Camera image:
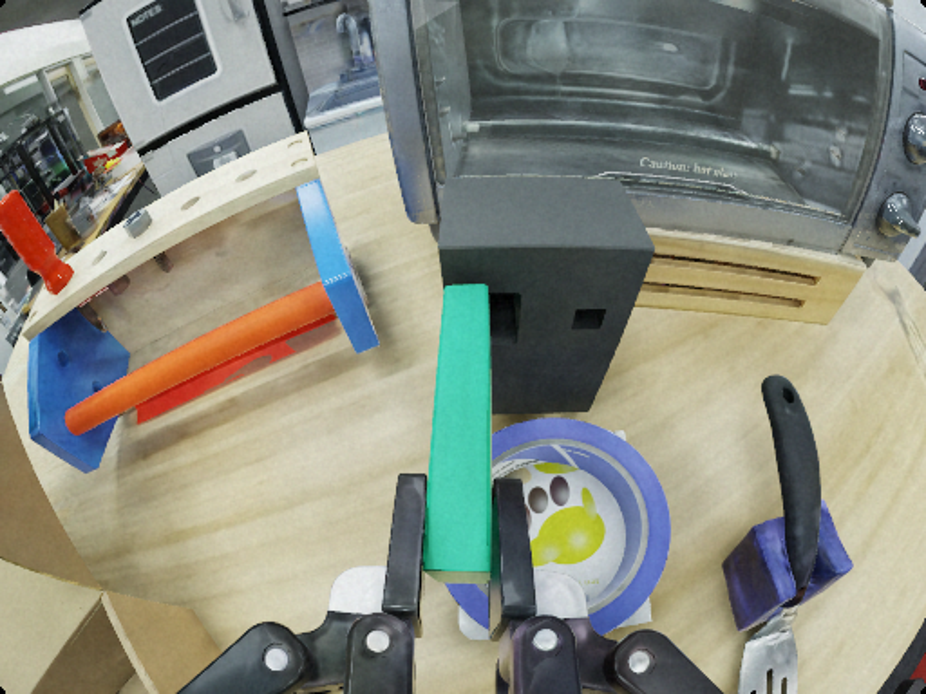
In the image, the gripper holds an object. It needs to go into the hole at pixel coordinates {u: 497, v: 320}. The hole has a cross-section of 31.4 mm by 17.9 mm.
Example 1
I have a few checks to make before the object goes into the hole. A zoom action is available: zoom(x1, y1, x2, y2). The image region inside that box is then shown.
zoom(310, 190, 800, 680)
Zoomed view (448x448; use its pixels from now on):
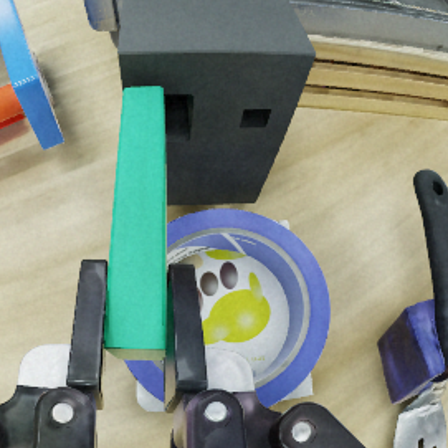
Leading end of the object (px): (145, 113)
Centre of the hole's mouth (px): (171, 119)
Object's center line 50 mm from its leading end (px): (142, 227)
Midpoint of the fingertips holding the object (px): (137, 280)
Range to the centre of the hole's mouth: 15.7 cm
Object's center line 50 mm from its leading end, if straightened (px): (144, 231)
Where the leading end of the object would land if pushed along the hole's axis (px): (145, 101)
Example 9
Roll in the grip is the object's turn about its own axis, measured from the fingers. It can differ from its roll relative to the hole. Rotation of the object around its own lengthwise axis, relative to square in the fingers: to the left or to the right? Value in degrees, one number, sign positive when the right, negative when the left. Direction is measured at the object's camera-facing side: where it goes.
-8
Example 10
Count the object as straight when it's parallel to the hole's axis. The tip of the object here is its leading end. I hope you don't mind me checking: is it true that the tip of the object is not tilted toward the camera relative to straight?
Yes
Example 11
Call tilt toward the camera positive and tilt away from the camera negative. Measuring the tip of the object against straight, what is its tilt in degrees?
-3°
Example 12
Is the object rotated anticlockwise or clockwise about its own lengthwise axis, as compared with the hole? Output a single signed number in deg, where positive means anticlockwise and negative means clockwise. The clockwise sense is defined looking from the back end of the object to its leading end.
+2
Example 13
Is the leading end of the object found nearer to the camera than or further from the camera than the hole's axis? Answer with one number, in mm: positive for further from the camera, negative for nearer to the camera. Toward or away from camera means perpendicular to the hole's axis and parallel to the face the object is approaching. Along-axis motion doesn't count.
-12.0
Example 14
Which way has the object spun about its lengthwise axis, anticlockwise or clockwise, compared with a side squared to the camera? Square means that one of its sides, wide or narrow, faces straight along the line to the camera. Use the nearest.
Anticlockwise
